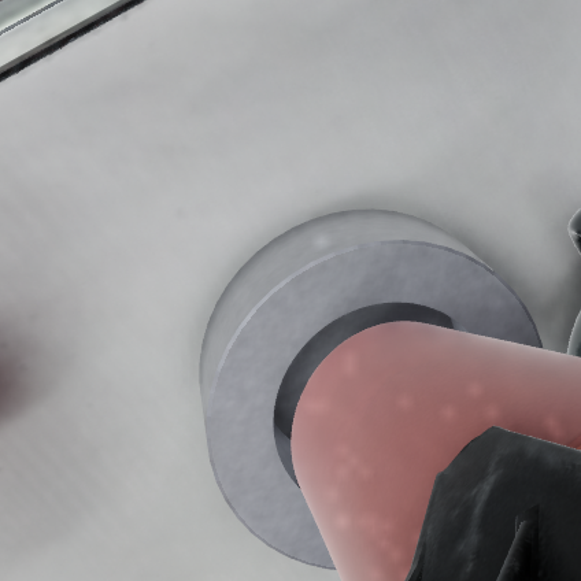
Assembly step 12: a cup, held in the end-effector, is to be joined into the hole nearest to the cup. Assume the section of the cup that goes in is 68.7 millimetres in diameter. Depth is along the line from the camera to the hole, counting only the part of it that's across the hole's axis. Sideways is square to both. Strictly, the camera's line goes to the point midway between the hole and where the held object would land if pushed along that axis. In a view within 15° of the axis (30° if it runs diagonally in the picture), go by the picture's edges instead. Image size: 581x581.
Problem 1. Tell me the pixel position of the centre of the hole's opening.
(386, 410)
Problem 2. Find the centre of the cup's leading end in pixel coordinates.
(391, 425)
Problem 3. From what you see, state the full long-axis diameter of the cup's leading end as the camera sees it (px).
218
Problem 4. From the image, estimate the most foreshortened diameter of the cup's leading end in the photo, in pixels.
185
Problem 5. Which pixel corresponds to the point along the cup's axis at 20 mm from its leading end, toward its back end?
(419, 447)
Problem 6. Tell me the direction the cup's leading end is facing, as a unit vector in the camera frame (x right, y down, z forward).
[-0.42, -0.02, 0.91]
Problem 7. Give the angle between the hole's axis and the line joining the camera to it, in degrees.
29
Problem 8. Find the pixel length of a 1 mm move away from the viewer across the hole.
2.8
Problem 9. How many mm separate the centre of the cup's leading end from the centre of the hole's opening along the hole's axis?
25.5 mm
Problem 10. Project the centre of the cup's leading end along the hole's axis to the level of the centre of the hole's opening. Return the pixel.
(372, 388)
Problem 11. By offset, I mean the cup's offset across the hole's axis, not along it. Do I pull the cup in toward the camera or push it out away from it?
Push it out away from the camera, 9.1 mm.
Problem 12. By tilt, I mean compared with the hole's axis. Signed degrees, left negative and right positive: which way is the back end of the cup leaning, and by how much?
+10°
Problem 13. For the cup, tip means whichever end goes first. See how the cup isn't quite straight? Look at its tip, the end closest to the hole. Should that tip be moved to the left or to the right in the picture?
Right
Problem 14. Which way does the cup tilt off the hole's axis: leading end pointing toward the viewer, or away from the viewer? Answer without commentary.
Away
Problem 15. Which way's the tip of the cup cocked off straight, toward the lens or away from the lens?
Away
